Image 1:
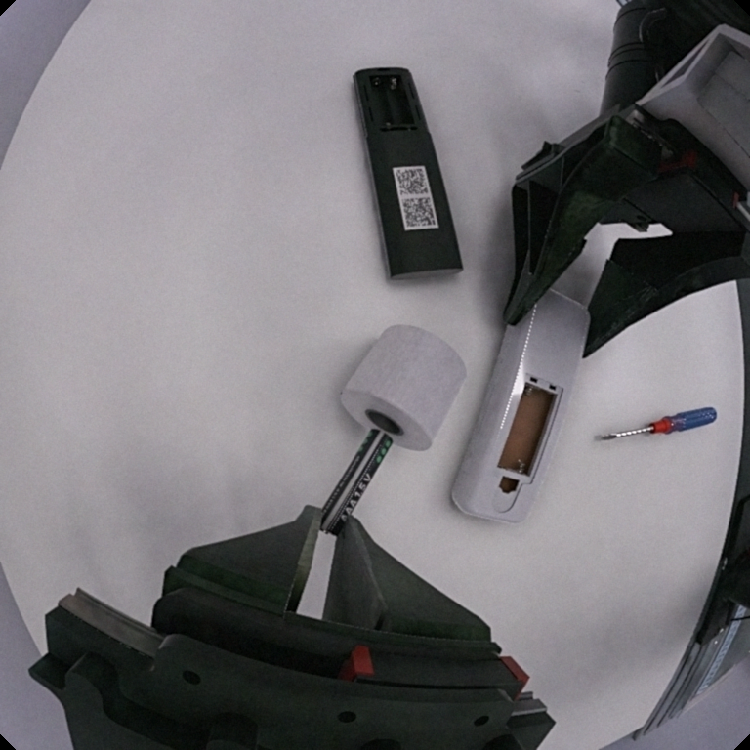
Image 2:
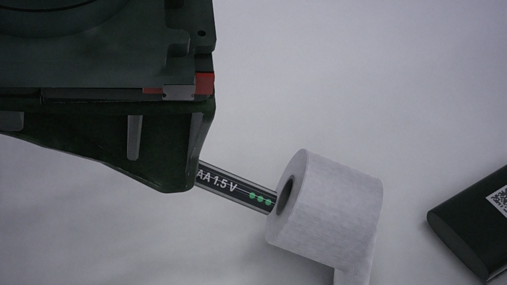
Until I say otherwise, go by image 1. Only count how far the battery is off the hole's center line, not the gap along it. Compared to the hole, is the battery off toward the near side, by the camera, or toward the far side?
Toward the far side, 5.3 mm.

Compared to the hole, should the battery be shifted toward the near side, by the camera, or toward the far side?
Toward the near side, 5.3 mm.

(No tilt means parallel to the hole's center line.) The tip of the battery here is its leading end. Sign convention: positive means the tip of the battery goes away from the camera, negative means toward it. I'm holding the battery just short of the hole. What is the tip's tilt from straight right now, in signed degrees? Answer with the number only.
3

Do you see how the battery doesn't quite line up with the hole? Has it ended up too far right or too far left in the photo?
It's ended up too far right.
